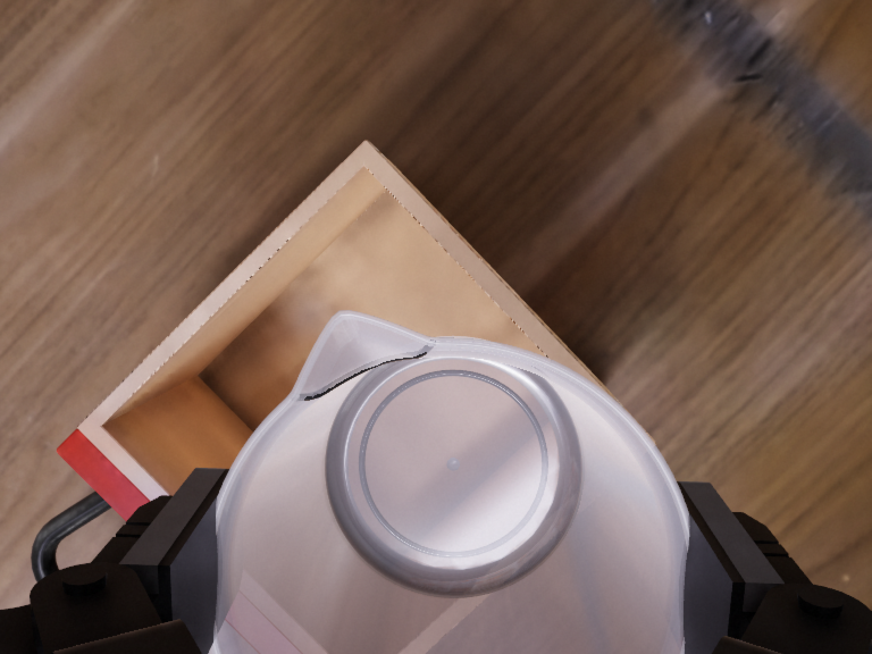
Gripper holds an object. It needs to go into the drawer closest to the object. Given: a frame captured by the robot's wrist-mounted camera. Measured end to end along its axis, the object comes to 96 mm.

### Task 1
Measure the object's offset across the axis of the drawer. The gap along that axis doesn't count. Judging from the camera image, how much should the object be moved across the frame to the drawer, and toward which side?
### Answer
25 mm toward the left

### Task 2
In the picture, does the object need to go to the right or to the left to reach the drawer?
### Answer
It needs to go to the left.

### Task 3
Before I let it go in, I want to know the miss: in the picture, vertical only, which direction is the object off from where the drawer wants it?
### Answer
Down

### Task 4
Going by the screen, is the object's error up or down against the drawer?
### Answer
The error is down on the screen.

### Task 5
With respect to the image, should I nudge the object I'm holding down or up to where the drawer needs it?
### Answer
up

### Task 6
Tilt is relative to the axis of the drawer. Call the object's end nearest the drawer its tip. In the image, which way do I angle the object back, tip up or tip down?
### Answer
Tip up

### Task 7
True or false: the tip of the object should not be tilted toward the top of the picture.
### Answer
False

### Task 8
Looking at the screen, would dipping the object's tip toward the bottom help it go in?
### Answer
No
